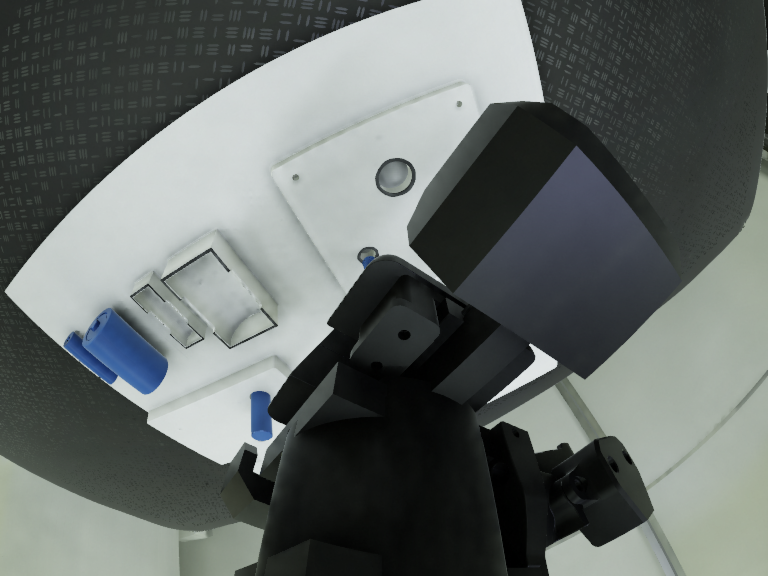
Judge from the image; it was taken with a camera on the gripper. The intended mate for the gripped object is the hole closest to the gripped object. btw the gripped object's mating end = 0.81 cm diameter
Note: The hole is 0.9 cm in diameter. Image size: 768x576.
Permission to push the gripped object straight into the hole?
Not yet. Tilt the gripped object's rear end 3° left and 6° closer to the camera, pivoting on its leading end. Move the gripped object 1 mm right and 6 mm farther from the camera. Then guide it straight in.
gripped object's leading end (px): [369, 261]
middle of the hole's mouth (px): [368, 255]
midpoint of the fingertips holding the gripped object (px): [385, 285]
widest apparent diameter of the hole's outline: 16 px
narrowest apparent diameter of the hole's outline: 13 px
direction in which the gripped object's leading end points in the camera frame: [-0.32, -0.66, 0.68]
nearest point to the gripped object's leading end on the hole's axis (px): [373, 269]
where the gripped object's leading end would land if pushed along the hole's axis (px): [364, 248]
